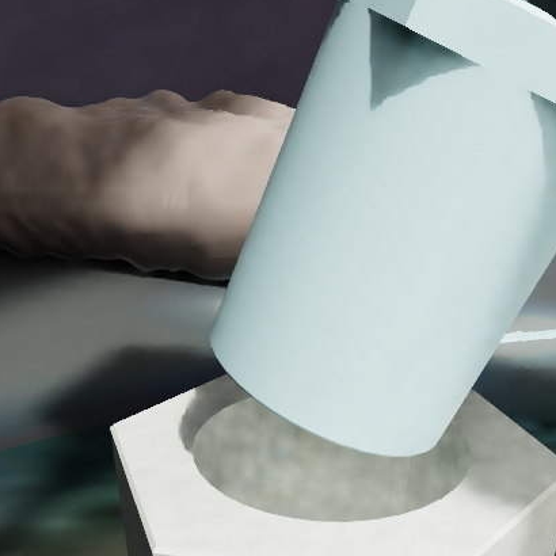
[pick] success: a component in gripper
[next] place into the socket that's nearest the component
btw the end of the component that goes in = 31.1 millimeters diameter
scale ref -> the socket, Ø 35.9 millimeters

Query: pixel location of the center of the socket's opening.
(330, 444)

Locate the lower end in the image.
(326, 382)

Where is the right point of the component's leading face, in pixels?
(437, 430)

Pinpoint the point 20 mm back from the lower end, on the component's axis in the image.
(403, 227)

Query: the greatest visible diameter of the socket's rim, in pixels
278

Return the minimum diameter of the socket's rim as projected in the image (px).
135

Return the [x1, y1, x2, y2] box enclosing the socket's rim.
[192, 386, 470, 521]

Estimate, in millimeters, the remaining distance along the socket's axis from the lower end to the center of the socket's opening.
8.7 mm

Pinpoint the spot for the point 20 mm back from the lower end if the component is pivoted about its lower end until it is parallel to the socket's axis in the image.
(332, 212)

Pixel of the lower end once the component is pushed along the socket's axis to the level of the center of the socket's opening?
(323, 444)

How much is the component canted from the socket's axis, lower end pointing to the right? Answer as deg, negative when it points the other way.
-23

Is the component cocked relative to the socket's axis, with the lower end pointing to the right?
no

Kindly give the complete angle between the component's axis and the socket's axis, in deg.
23
